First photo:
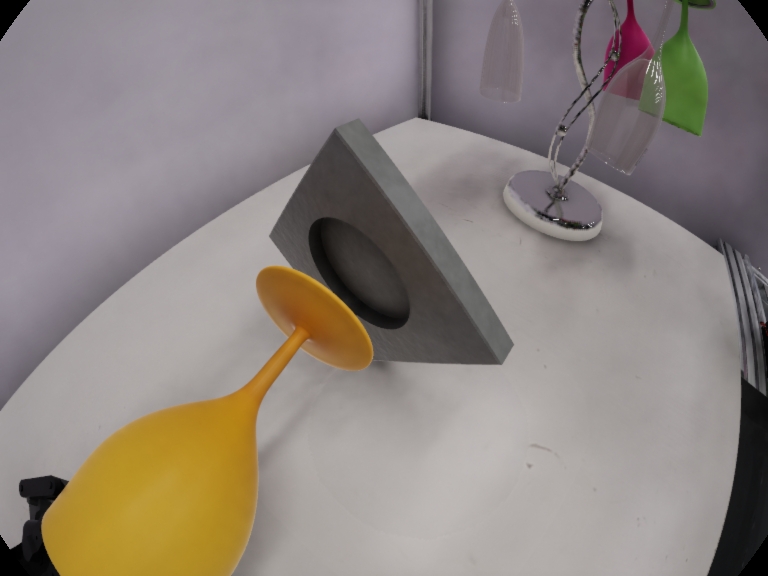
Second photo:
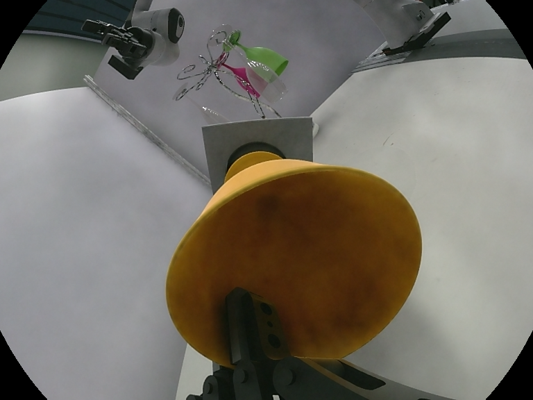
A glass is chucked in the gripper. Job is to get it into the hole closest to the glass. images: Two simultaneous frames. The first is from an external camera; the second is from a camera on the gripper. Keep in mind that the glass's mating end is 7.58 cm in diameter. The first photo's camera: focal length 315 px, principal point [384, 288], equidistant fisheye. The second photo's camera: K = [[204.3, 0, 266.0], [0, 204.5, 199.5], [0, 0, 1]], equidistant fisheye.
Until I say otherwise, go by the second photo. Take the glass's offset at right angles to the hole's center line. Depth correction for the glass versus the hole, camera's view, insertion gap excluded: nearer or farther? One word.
nearer
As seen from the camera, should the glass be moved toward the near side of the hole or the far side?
near
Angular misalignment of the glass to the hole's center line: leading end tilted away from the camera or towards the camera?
Away
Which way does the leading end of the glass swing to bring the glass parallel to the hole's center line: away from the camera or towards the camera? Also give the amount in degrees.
11° towards
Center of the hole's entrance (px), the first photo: [354, 277]
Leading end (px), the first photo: [311, 321]
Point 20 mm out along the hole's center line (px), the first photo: [329, 299]
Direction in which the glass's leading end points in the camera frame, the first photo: [0.46, -0.64, 0.61]
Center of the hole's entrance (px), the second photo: [257, 173]
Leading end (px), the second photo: [260, 188]
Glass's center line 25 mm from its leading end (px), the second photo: [262, 193]
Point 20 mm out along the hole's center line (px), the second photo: [257, 179]
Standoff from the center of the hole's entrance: 34.0 mm
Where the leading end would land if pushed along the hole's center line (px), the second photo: [260, 176]
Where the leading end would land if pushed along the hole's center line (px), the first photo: [354, 283]
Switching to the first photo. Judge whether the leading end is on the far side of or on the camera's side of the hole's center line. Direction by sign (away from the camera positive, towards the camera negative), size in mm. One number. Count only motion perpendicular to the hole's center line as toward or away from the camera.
5.0
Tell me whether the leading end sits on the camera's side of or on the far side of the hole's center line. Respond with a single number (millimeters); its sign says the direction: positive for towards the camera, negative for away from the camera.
-5.0
